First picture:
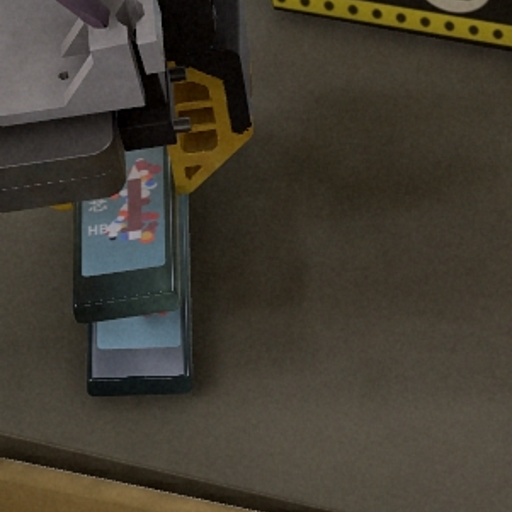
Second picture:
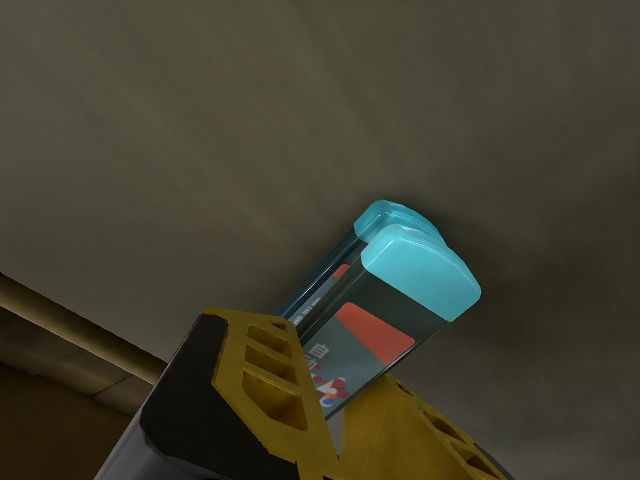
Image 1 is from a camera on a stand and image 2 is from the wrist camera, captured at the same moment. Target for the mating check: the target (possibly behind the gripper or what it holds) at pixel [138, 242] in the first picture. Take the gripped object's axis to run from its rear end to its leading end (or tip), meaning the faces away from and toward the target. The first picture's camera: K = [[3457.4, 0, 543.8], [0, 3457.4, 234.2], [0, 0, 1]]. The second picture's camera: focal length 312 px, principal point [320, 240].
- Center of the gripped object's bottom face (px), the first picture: [127, 196]
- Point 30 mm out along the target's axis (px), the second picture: [320, 409]
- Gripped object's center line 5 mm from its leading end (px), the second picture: [317, 373]

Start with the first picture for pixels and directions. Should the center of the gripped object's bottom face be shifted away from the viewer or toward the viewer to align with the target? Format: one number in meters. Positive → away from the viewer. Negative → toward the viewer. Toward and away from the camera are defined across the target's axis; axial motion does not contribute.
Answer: -0.0031

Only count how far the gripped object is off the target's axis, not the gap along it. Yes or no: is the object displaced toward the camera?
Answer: No
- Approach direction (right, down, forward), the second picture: [-0.03, -0.60, 0.80]
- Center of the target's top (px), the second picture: [317, 328]
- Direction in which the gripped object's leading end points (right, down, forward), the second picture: [0.04, -0.48, 0.88]

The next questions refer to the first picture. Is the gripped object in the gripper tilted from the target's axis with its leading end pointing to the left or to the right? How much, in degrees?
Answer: 8.2° right
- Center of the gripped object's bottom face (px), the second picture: [318, 361]
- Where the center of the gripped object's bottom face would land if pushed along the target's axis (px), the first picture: [129, 235]
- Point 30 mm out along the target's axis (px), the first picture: [134, 169]

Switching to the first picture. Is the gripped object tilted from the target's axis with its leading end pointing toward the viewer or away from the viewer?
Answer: Toward

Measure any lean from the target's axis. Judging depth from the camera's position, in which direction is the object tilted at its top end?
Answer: Away from the camera's position
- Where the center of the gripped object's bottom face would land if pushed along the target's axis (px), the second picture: [317, 321]

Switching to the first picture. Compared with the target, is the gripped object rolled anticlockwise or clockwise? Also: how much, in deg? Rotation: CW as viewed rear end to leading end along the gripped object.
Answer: 0.5° anticlockwise

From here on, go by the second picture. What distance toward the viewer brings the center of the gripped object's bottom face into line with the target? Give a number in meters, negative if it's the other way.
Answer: -0.0039
